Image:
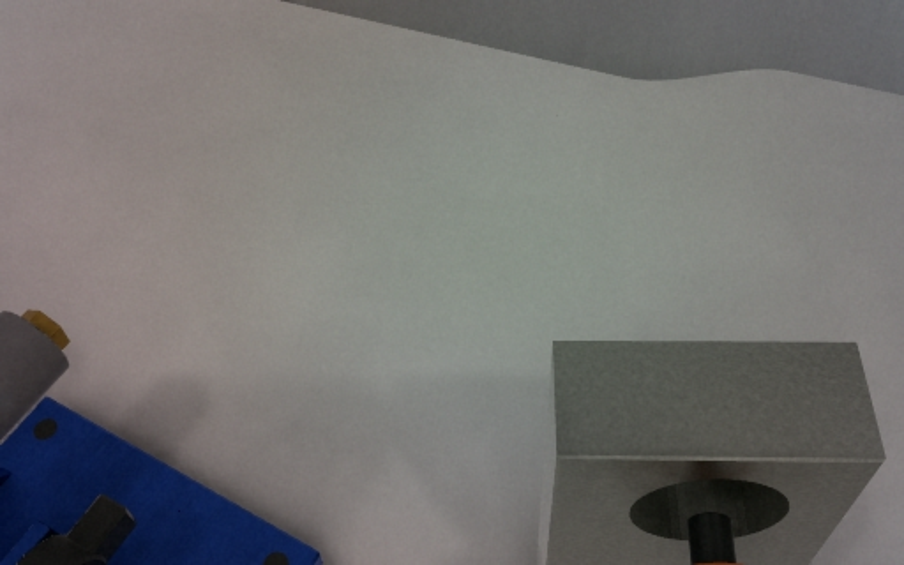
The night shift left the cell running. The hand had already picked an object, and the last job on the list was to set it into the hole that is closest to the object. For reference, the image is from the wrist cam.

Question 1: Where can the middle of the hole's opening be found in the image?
(708, 512)
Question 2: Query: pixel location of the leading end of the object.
(708, 518)
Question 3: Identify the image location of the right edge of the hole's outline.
(789, 506)
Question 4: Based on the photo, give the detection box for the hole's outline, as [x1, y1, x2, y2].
[629, 479, 789, 540]
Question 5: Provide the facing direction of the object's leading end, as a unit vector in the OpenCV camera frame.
[0.05, -0.83, 0.55]
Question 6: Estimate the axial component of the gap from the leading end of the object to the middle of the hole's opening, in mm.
1.5 mm
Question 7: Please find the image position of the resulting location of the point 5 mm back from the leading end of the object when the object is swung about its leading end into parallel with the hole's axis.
(711, 541)
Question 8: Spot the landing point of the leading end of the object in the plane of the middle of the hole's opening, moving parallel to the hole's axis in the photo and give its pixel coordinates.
(708, 511)
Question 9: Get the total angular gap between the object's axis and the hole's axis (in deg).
3 degrees
